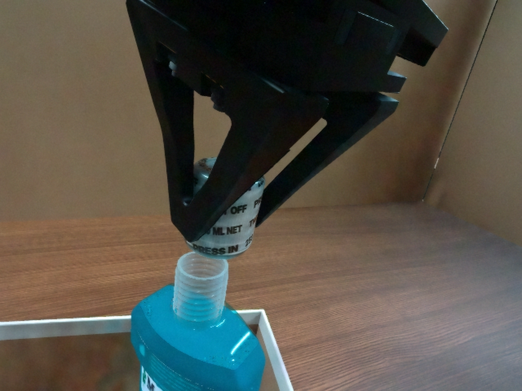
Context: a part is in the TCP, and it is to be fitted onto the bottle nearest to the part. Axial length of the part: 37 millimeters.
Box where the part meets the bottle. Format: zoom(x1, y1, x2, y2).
zoom(160, 190, 270, 300)
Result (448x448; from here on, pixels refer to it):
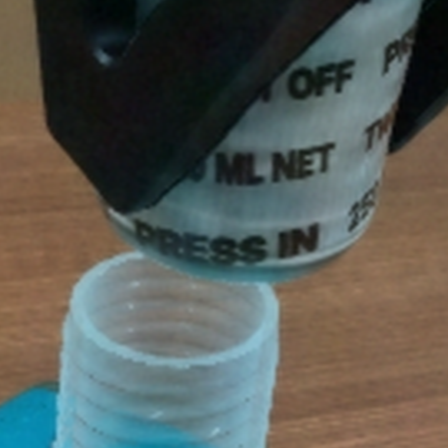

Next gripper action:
Tilt the part's top 3.7° left and 3.0° away from the camera, pivoting on its bottom. Move the part 5 mm left and 5 mm toward the camera. Then push it straight on.

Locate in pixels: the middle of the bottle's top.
(176, 302)

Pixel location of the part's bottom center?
(228, 206)

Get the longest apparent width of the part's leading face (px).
270 px

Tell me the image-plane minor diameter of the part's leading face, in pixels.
148 px

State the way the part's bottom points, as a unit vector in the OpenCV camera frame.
[-0.23, 0.89, 0.39]

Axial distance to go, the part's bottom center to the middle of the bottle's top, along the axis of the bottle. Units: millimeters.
11 mm

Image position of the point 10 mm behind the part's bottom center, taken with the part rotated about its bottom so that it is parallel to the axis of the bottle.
(238, 129)

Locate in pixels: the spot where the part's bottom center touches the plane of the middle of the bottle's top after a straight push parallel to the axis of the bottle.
(219, 283)
